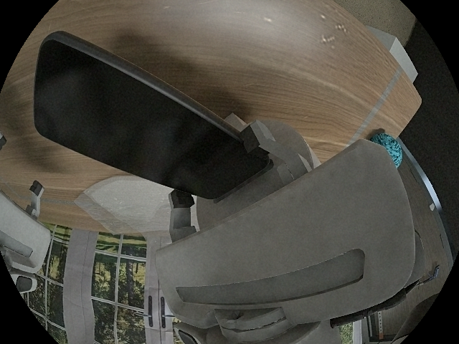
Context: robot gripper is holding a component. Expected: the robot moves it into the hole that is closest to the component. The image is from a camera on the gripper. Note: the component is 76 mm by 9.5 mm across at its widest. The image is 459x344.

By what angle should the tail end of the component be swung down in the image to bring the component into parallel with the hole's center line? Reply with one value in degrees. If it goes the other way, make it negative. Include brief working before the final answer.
Leading end at (240, 181)
50 mm back along its center line: (195, 160)
If it were straight, that would be at (195, 159)
The difference has a component of 0.8 px down in the image
At about 1.36 px/mm, that's 0.8 / 1.36 = 0.6 mm
Its tail end leans asin(0.6 / 50) = 1° that way, so its leading end points up in the image
Answer: -1

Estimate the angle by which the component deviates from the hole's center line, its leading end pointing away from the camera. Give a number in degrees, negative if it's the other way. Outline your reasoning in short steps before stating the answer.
If it were straight, the component would be seen about 46° from end-on
It's seen about 45° from end-on
Its tail end leans 46 - 45 = 1° closer to the camera, so its leading end points farther from the camera
Answer: +1

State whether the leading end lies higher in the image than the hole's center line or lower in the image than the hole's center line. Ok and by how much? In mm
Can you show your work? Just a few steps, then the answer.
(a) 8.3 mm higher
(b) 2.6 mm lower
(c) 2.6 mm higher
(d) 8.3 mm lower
Leading end at (240, 181), hole at (239, 183)
Gap along the axis ≈ 2.8 mm
Pushed straight in, it lands at (242, 181)
Its miss has a component of 2.8 px up in the image
Scale that way ≈ 1.07 px/mm
Offset = 2.8 / 1.07 = 2.6 mm
Answer: c

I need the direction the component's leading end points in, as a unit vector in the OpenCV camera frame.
[0.69, 0.33, 0.64]

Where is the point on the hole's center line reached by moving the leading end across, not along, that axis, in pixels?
(237, 182)
